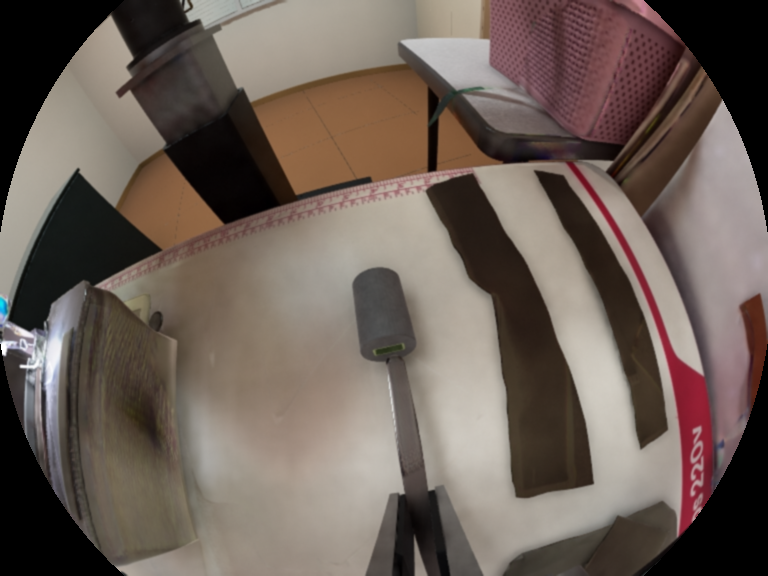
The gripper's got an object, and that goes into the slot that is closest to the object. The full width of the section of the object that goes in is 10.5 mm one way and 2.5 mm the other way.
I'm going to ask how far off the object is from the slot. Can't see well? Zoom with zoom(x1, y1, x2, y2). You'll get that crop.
zoom(360, 340, 460, 440)
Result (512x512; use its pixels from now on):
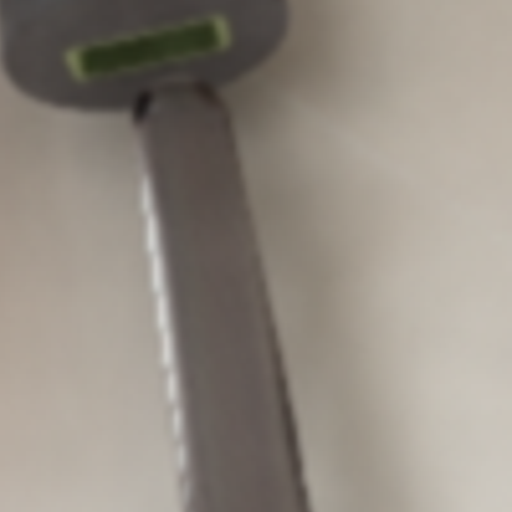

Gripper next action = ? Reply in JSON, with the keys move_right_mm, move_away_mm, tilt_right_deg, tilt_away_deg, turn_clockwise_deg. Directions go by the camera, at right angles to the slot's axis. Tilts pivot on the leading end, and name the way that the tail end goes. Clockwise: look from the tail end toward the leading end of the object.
{"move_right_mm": -1.8, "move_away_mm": -1.8, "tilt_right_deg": 1, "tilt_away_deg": 0, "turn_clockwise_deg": -8}
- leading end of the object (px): (171, 75)
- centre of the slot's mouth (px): (148, 49)
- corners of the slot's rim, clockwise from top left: (72, 50), (215, 19), (221, 47), (84, 77)
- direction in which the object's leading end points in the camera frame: [-0.14, -0.76, 0.64]
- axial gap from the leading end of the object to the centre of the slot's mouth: 2.6 mm
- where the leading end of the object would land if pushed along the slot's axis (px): (167, 53)
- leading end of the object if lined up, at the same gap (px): (153, 71)
